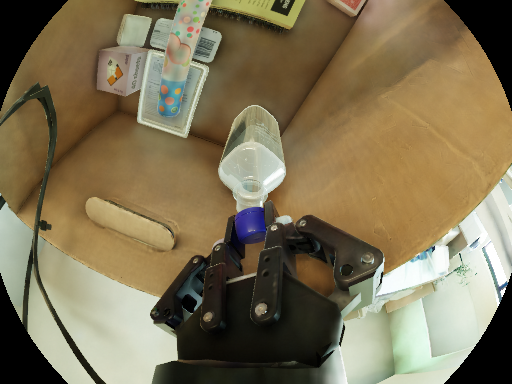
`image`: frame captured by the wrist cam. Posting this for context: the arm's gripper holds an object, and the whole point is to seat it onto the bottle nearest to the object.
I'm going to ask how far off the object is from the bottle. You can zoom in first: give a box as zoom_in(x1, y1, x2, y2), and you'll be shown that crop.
zoom_in(220, 170, 320, 270)
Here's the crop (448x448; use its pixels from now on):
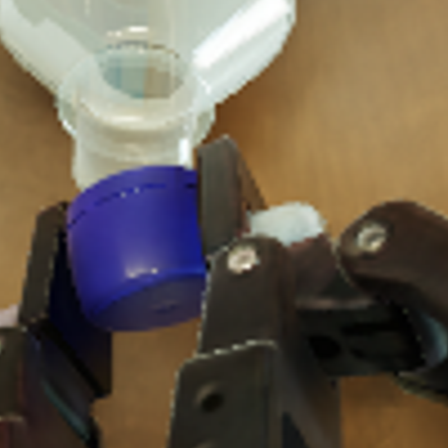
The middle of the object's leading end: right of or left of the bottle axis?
right
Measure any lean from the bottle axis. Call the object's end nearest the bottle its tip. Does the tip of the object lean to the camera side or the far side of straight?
It leans to the camera side, by 11°.
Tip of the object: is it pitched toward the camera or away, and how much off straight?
Toward, 11°
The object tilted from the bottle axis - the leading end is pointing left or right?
left
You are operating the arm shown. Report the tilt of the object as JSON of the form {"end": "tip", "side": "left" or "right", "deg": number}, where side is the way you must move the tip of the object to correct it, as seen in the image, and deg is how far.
{"end": "tip", "side": "right", "deg": 15}
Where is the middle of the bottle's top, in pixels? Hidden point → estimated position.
[131, 175]
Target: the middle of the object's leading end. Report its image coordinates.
[138, 201]
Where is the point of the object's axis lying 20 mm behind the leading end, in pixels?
[163, 298]
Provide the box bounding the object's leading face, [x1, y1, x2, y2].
[64, 162, 211, 235]
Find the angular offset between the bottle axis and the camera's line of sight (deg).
50°
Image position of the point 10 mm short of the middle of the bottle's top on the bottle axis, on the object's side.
[129, 216]
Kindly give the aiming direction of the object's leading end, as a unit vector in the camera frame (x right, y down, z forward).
[-0.23, -0.81, 0.53]
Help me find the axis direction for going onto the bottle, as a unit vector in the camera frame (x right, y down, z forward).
[0.03, -0.70, 0.71]
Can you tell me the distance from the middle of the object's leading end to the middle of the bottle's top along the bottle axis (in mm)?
6 mm
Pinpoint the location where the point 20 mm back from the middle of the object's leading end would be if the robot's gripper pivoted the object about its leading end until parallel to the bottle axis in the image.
[134, 290]
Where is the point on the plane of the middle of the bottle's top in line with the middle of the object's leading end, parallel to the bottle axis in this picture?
[140, 176]
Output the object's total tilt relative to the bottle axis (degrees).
19°
